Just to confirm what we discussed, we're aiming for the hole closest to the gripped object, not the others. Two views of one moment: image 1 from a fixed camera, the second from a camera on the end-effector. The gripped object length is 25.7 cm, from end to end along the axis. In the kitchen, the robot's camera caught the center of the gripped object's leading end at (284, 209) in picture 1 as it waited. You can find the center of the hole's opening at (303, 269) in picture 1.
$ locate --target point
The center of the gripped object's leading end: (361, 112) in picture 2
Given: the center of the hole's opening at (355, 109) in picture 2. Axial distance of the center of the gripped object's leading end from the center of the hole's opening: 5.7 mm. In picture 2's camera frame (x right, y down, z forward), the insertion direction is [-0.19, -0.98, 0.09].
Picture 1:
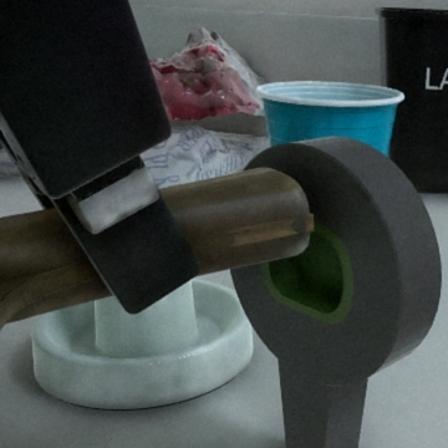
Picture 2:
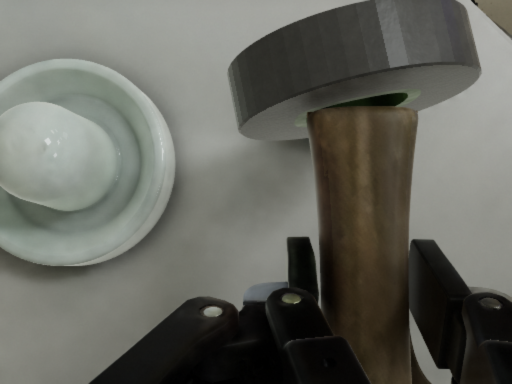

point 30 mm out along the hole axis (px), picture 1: (231, 294)
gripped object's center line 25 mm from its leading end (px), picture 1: (212, 225)
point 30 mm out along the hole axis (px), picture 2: (373, 193)
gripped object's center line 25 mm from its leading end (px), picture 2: (362, 192)
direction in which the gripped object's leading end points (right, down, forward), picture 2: [-0.02, -1.00, 0.04]
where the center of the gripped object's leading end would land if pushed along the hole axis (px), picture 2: (357, 94)
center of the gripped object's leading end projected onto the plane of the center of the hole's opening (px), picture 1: (297, 206)

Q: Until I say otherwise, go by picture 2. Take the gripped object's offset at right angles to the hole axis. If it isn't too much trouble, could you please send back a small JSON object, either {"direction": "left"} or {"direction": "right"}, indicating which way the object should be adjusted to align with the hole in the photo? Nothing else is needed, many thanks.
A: {"direction": "left"}

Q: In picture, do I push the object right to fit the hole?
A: No

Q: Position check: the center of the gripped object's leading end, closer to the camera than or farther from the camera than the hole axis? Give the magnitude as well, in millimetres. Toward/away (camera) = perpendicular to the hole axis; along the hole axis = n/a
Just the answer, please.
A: 21.3 mm closer

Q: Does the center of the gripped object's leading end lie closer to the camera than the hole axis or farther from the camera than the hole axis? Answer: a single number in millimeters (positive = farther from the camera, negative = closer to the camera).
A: -21.3

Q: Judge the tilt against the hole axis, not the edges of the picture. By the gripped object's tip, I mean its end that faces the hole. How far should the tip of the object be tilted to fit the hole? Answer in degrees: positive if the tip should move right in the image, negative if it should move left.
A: -11°

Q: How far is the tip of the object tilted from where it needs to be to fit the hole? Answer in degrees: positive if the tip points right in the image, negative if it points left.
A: +11°

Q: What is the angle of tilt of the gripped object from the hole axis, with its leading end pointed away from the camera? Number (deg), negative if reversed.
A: -1
